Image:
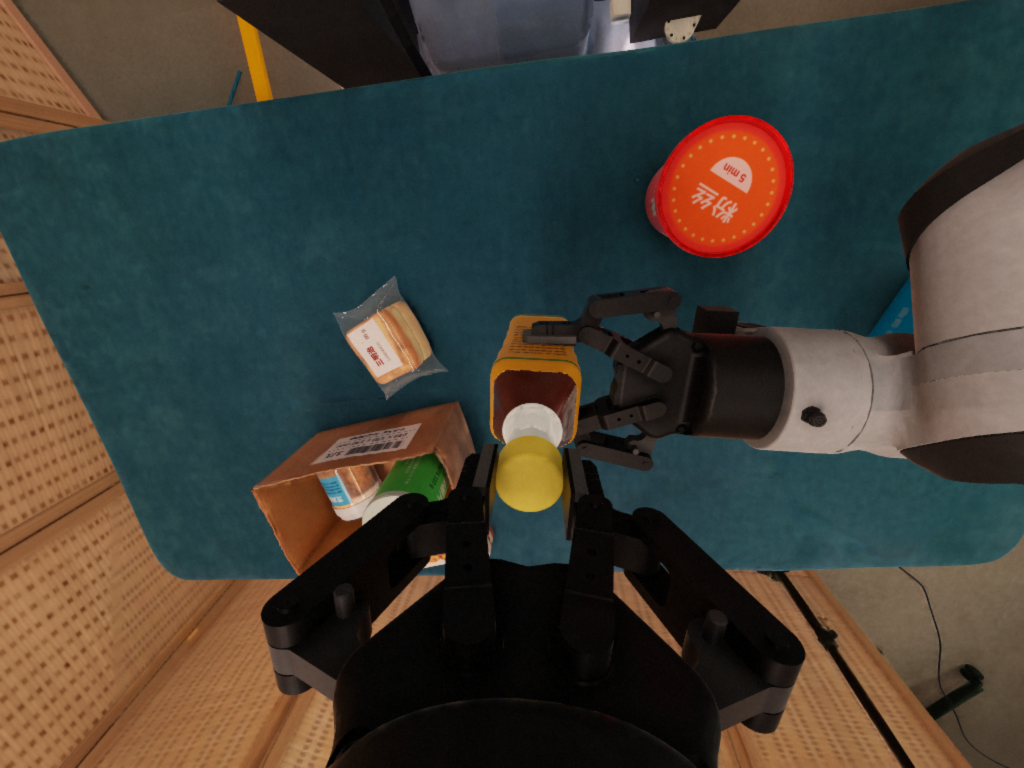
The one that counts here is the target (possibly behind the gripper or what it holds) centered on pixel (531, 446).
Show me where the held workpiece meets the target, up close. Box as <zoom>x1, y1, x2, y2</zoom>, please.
<zoom>470, 410, 580, 520</zoom>
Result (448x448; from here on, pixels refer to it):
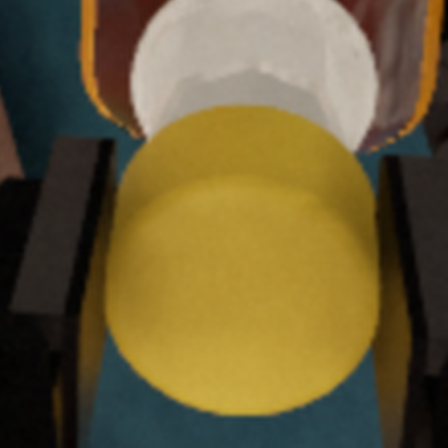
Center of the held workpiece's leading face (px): [245, 220]
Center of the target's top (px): [249, 150]
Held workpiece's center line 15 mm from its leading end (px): [241, 293]
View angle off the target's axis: 29.1°
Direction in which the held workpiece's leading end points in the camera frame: [0.07, -0.35, 0.93]
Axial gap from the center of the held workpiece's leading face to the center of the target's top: 13.2 mm
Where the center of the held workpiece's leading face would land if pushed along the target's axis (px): [249, 164]
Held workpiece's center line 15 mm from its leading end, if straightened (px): [241, 292]
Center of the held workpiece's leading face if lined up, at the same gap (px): [245, 205]
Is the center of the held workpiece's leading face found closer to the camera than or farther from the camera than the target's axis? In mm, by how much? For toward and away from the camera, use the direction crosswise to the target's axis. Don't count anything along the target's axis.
Farther, 2.0 mm
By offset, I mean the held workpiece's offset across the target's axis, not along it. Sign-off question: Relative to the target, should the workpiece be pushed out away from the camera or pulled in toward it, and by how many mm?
In toward the camera, 2.0 mm
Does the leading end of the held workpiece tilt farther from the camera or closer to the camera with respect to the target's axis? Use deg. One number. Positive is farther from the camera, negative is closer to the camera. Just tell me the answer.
-0.2
